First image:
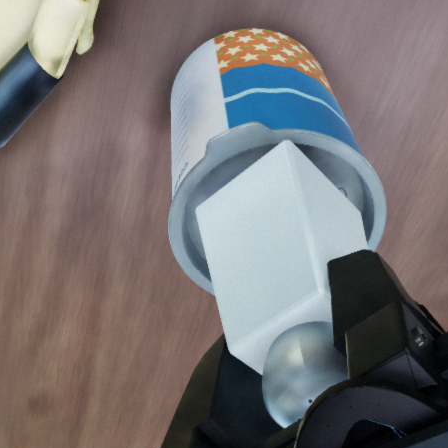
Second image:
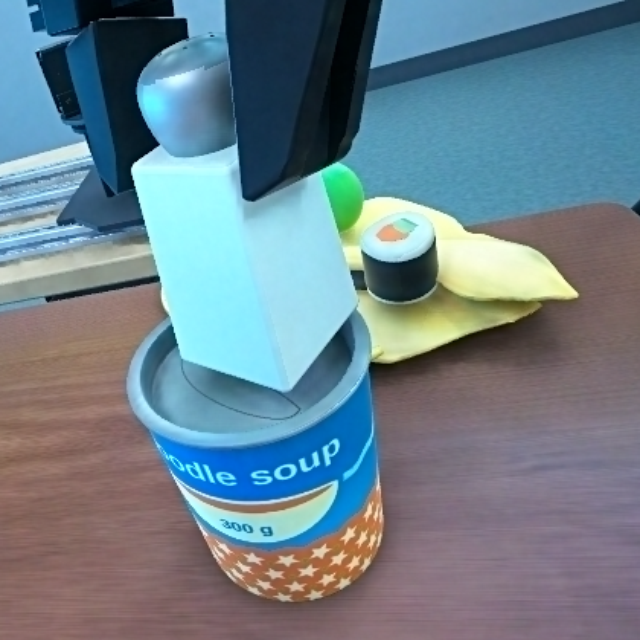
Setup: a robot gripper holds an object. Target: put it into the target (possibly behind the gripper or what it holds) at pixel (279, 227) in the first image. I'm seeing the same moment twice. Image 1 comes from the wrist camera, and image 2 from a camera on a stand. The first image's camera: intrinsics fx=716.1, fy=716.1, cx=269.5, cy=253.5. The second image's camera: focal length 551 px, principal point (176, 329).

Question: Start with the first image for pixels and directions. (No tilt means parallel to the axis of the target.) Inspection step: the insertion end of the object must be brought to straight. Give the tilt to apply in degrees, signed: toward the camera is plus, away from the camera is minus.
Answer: -2°
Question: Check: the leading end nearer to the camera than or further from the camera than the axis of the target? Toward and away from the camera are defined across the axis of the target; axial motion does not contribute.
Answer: nearer
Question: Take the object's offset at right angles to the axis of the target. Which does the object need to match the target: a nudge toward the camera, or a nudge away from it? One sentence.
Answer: It needs a nudge away from the camera.
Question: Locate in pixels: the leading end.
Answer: (279, 209)
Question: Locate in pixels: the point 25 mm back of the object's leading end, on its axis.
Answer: (291, 266)
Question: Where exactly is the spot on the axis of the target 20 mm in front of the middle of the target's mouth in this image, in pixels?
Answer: (287, 270)
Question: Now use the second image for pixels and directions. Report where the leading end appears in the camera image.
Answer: (269, 333)
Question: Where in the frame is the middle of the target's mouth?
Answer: (241, 350)
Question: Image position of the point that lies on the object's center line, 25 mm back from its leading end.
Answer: (247, 254)
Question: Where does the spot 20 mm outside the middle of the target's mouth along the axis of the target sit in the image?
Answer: (224, 289)
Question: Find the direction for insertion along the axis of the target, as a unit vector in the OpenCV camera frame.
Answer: [0.29, 0.78, 0.56]
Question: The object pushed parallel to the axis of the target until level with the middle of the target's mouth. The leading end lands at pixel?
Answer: (271, 339)
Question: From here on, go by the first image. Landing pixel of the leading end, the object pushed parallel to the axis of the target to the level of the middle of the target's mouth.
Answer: (278, 205)
